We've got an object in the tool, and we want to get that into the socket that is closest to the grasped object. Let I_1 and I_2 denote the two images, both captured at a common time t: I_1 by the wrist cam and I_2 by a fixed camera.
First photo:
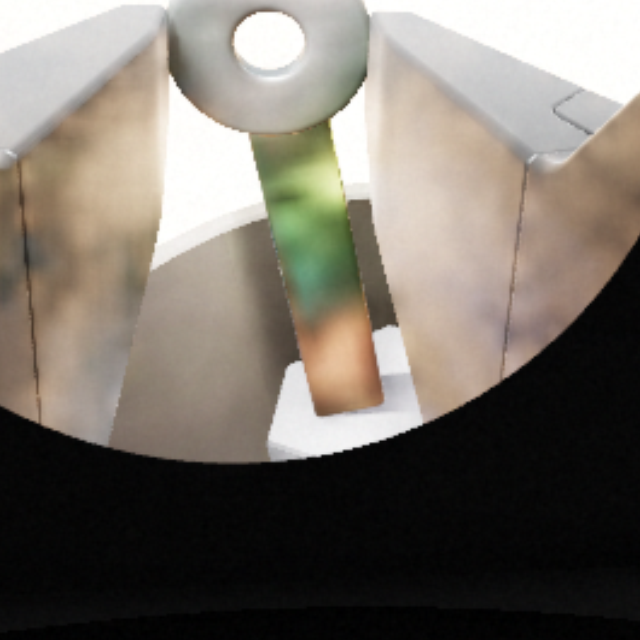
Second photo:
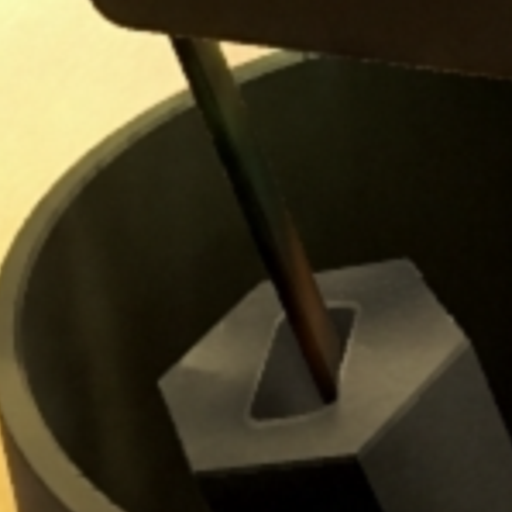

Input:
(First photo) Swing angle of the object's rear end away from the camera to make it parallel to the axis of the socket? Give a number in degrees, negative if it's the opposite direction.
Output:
+3

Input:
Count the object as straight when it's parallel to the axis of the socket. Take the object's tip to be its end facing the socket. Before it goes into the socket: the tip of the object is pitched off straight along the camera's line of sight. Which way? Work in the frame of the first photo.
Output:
Away from the lens

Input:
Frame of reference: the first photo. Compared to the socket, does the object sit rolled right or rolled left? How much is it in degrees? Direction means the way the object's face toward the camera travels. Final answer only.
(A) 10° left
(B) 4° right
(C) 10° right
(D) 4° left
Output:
C

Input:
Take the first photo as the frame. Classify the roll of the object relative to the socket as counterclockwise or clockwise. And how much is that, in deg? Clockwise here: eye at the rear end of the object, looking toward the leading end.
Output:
Counterclockwise, 10°

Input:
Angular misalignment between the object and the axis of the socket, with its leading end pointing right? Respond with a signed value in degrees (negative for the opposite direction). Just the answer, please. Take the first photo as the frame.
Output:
+1

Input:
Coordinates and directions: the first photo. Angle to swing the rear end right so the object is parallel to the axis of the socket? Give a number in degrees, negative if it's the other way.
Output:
+1

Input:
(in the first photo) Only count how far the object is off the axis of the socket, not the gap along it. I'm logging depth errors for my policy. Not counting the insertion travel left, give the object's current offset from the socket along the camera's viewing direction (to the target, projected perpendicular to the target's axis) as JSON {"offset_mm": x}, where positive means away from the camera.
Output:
{"offset_mm": -3}
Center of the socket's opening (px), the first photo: (379, 393)
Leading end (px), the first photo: (350, 410)
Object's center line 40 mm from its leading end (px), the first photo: (280, 96)
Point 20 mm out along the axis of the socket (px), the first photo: (352, 244)
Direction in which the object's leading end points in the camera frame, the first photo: [0.13, 0.86, 0.49]
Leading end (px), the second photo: (333, 374)
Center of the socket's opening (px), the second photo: (303, 360)
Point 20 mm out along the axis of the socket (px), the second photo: (211, 166)
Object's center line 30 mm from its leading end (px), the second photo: (207, 60)
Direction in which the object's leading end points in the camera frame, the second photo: [0.38, 0.77, 0.51]
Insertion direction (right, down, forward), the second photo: [0.42, 0.77, 0.48]
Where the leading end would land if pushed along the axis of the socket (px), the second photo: (335, 379)
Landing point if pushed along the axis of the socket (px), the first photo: (351, 413)
